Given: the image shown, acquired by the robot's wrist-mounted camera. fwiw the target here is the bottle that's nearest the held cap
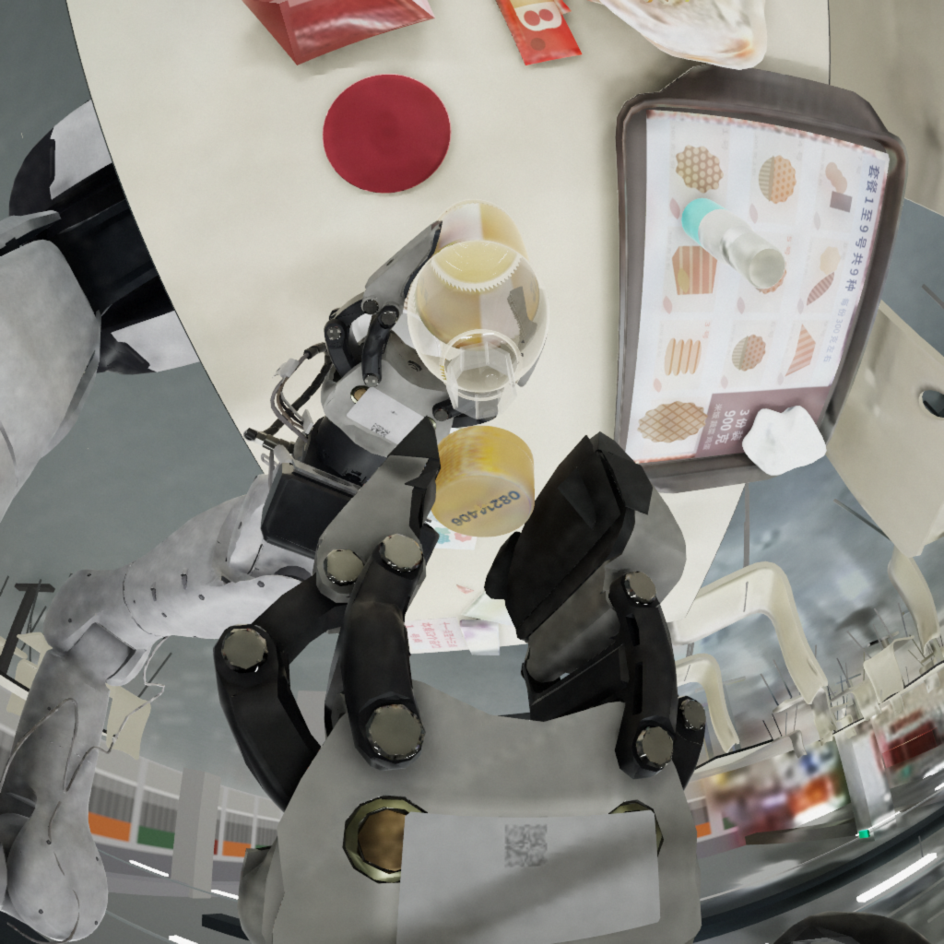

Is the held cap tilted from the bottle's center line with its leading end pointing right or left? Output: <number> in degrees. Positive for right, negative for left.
+4
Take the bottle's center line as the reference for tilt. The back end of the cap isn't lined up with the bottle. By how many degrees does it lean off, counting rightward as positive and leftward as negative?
-4°
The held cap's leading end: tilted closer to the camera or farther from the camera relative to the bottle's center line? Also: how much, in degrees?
Closer, 1°
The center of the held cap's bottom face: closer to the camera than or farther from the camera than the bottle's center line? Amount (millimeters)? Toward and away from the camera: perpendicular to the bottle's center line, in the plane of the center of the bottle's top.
Farther, 3 mm
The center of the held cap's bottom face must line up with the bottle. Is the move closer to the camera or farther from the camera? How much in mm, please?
Closer, 3 mm
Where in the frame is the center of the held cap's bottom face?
(483, 462)
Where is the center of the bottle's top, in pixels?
(482, 392)
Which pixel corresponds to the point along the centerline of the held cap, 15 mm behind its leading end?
(481, 502)
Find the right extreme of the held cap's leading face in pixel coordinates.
(533, 462)
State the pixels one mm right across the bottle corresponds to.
3.0
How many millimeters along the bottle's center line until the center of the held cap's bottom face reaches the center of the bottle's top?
30 mm
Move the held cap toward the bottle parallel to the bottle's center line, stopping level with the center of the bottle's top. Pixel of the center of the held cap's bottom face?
(480, 398)
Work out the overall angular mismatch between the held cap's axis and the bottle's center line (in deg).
4°
